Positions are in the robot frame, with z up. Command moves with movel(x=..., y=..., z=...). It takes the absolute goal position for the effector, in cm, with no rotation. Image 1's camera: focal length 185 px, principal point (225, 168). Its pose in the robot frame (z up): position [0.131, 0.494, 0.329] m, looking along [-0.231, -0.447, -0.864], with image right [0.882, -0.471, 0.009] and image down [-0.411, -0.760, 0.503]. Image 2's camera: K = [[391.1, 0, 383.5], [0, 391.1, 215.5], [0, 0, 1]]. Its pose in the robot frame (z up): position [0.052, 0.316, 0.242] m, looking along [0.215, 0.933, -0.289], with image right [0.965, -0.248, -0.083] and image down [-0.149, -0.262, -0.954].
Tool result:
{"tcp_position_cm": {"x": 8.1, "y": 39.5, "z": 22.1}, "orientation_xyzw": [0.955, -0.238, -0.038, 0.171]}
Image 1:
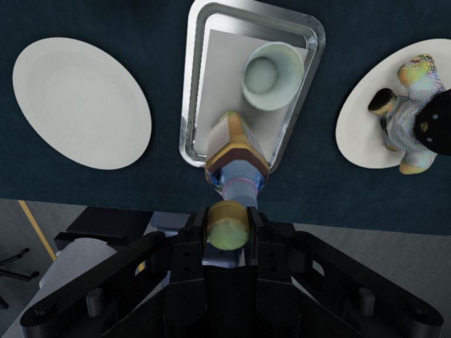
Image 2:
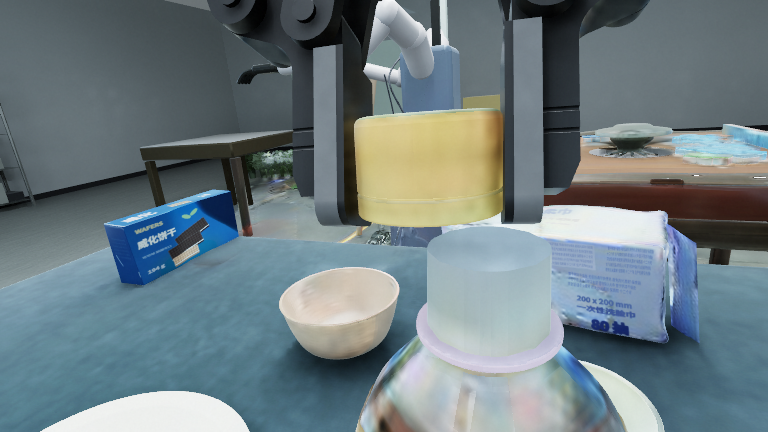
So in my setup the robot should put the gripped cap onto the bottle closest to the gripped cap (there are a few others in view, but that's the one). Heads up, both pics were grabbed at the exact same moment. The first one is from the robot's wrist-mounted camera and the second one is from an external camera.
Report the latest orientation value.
[0.955, -0.238, -0.038, 0.171]
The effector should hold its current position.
movel(x=8.1, y=39.5, z=22.1)
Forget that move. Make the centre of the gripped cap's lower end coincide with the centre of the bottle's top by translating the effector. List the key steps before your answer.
Now at {"x": 8.1, "y": 39.5, "z": 22.1}
Move by {"x": 1.1, "y": -0.5, "z": -0.9}
x: 8.1 + 1.1 = 9.2
y: 39.5 - 0.5 = 39.0
z: 22.1 - 0.9 = 21.2
So: movel(x=9.2, y=39.0, z=21.2)
